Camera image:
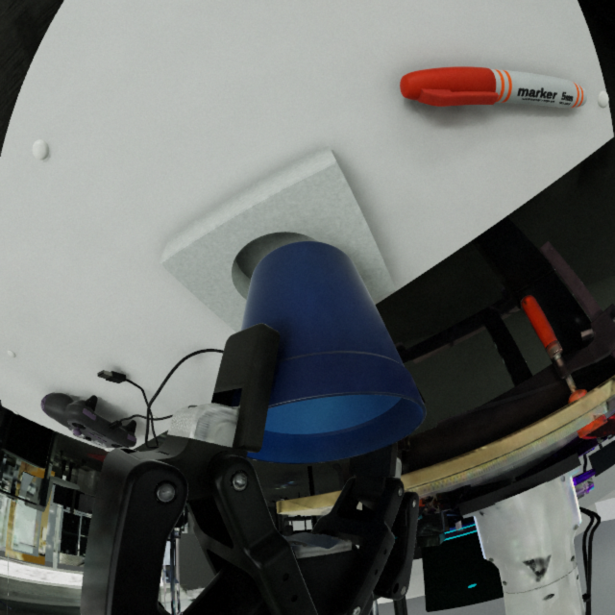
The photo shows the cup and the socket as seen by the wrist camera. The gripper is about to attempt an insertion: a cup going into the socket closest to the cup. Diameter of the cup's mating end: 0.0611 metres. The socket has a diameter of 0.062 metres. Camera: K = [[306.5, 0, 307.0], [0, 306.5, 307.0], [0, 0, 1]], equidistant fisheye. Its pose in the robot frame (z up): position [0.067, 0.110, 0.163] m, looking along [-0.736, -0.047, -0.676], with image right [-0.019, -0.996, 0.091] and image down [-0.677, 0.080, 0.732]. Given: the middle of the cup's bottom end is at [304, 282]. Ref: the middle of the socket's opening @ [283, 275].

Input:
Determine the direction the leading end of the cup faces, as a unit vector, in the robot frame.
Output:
[0.00, 0.01, -1.00]

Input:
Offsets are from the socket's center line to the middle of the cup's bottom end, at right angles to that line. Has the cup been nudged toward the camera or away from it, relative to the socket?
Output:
Toward it

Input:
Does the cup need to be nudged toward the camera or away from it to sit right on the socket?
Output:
Away from it

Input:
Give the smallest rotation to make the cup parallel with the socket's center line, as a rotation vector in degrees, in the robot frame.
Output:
[0, 0, 0]

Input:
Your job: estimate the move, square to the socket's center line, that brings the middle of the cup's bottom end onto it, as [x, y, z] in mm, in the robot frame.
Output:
[-9.3, 11.2, 0.0]

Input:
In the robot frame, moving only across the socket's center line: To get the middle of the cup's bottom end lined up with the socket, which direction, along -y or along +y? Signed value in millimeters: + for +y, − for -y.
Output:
11.2

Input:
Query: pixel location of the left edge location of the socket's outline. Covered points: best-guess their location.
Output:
[232, 280]

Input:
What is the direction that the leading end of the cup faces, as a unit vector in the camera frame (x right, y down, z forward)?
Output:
[-0.10, -0.73, 0.68]

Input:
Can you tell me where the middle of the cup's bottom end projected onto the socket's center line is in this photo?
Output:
[284, 296]

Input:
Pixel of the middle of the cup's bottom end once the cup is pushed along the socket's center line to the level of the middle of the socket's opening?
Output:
[301, 262]
